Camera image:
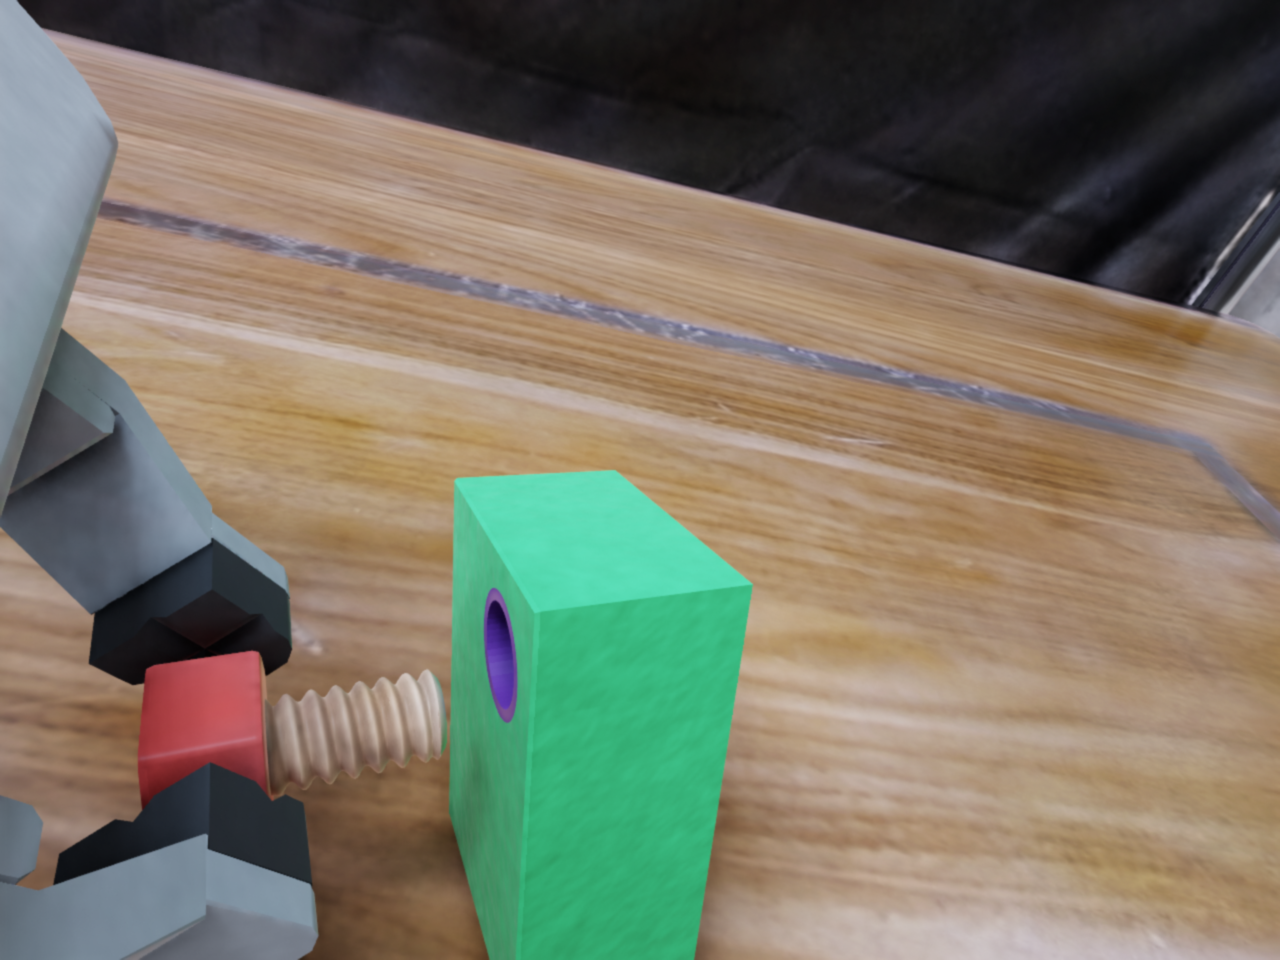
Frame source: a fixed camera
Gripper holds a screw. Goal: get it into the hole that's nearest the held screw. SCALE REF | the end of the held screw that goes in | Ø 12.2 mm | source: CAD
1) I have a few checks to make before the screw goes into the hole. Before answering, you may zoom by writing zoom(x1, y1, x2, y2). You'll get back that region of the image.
zoom(130, 410, 680, 960)
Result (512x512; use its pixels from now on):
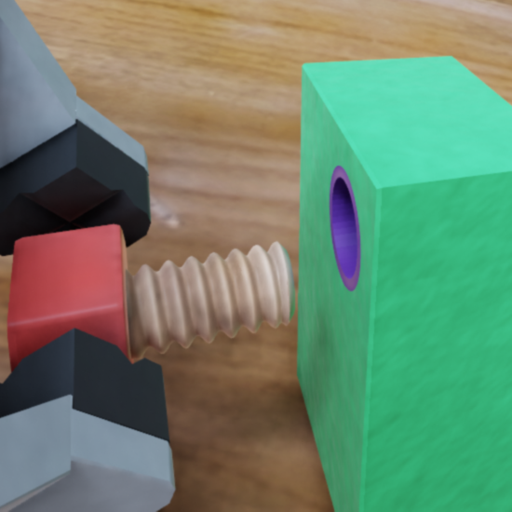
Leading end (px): (288, 281)
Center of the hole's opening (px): (343, 227)
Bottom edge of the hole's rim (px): (349, 278)
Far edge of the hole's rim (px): (333, 230)
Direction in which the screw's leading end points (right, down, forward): [0.90, -0.07, 0.44]
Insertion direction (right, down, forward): [0.91, -0.05, 0.42]
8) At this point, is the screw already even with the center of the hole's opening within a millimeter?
No
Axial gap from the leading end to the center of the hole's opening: 7 mm
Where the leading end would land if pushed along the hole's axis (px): (337, 273)
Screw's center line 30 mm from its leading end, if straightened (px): (55, 322)
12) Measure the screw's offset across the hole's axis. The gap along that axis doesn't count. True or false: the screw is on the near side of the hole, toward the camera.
False
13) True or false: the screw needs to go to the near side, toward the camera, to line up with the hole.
True
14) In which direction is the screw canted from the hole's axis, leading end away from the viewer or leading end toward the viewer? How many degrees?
Away, 1°
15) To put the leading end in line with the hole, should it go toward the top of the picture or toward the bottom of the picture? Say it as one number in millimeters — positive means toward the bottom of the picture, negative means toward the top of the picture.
-6
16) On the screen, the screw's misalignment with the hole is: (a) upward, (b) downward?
(b) downward
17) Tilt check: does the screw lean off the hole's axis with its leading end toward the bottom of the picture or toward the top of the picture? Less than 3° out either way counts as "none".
none
